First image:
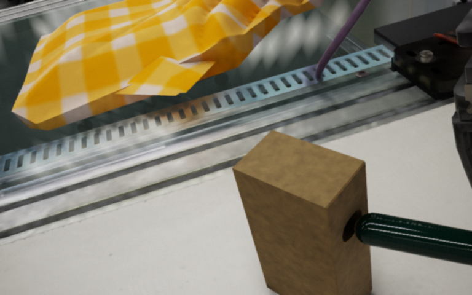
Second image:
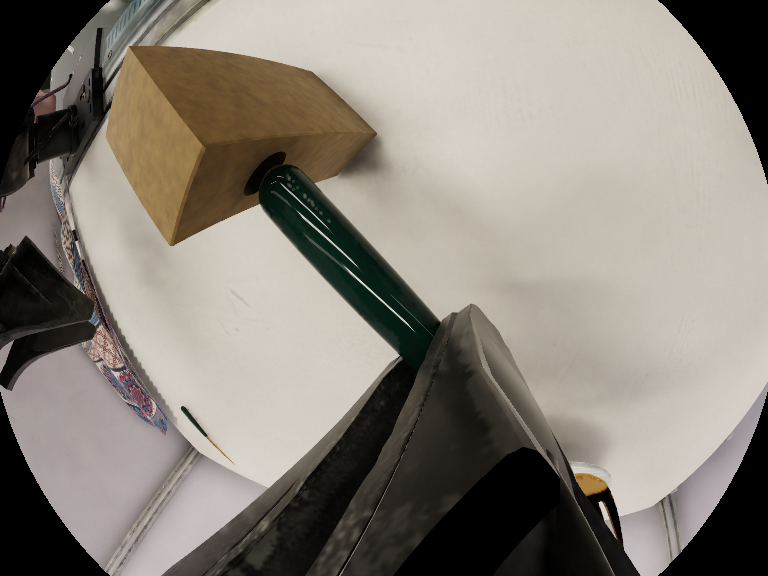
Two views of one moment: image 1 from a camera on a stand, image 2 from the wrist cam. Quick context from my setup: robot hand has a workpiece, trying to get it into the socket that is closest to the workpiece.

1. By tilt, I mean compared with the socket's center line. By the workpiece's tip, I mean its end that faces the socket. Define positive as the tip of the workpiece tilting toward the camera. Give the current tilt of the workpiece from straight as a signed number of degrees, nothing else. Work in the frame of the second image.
-12.1
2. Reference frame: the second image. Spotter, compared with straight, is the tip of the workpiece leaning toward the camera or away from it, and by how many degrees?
Away from the camera, 12.1°
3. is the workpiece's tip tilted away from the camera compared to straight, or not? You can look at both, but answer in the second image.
yes
